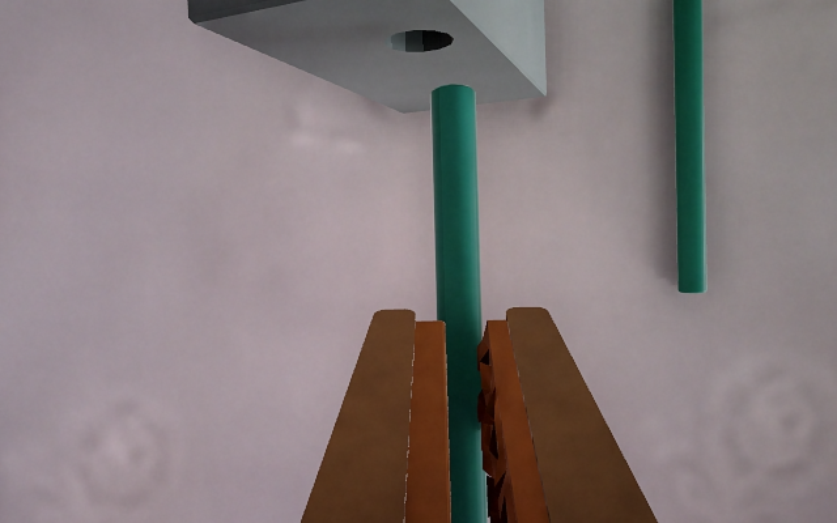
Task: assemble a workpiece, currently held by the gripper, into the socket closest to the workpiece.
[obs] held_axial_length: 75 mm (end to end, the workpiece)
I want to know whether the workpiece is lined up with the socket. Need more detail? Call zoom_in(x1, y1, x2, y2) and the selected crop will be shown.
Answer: zoom_in(210, 0, 640, 430)
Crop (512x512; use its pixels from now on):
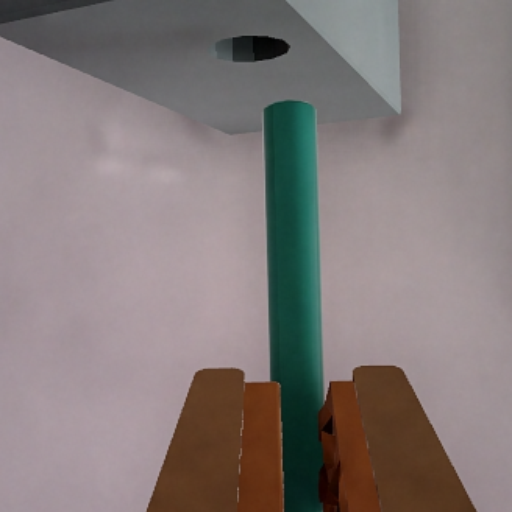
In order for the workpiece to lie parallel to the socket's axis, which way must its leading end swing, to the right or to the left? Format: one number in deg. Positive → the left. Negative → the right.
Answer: 0
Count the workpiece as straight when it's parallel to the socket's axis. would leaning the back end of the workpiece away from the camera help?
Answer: yes
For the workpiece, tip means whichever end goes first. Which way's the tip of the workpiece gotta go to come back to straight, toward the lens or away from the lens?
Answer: Toward
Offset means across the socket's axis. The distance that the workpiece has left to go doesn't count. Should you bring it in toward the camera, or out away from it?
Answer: Out away from it
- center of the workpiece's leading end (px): (288, 106)
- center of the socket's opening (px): (248, 49)
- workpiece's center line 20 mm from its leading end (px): (294, 321)
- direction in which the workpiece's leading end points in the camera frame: [-0.03, -1.00, 0.03]
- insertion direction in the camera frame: [-0.04, -1.00, -0.03]
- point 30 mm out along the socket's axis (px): (259, 338)
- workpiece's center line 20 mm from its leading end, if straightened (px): (296, 321)
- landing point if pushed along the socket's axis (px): (285, 20)
